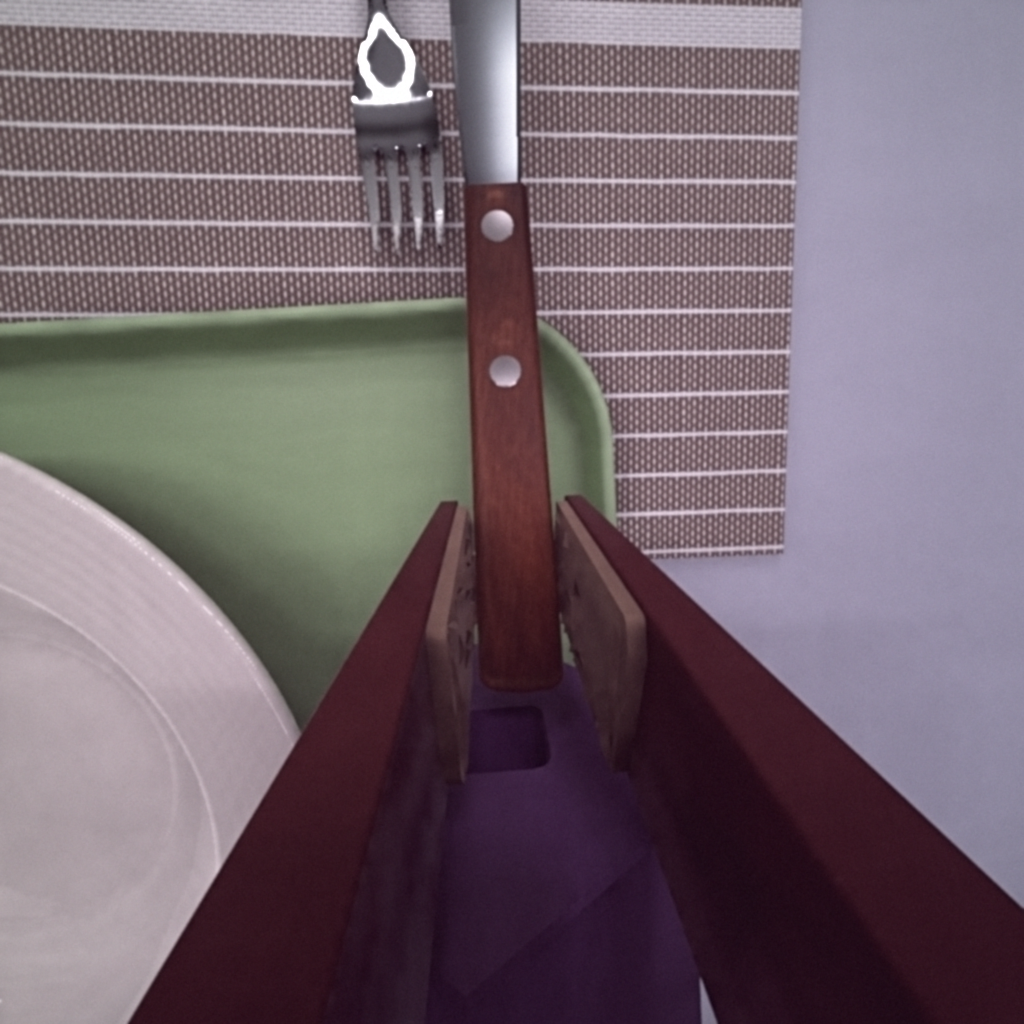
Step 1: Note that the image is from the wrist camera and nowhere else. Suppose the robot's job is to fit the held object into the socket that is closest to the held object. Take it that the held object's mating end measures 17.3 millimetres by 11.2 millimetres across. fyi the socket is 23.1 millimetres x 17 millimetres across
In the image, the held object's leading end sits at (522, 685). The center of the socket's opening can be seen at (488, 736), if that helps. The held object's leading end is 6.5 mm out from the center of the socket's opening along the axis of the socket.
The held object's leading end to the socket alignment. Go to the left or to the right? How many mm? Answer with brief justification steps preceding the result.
Leading end at (522, 685), socket at (488, 736)
Gap along the axis ≈ 6.5 mm
Pushed straight in, it lands at (524, 714)
Its miss has a component of 38.0 px to the right
Scale that way ≈ 5.02 px/mm
Offset = 38.0 / 5.02 = 7.6 mm
Final answer: 7.6 mm left
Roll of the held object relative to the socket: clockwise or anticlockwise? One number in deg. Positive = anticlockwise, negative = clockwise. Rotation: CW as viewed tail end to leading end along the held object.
-1
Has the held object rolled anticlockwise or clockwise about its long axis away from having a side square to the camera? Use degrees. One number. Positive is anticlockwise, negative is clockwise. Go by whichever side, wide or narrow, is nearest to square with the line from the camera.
-1
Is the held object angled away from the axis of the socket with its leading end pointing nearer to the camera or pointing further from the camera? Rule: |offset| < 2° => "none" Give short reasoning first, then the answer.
Leading end at (522, 685)
50 mm back along its center line: (509, 443)
If it were straight, that would be at (501, 440)
The difference has a component of 2.8 px further from the camera
At about 0.65 px/mm, that's 2.8 / 0.65 = 4.3 mm
Its tail end leans asin(4.3 / 50) = 5° that way, so its leading end points nearer to the camera
Final answer: Nearer
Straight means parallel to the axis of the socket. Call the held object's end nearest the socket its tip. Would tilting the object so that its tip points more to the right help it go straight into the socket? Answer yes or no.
yes
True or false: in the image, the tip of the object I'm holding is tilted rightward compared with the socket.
False
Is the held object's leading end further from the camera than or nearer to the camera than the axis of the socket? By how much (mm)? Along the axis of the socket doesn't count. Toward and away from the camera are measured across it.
5.1 mm further
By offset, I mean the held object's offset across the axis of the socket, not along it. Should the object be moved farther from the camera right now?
No
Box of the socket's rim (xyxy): [416, 704, 553, 778]
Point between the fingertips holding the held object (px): (513, 552)
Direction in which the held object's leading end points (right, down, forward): [0.05, 1.00, 0.00]
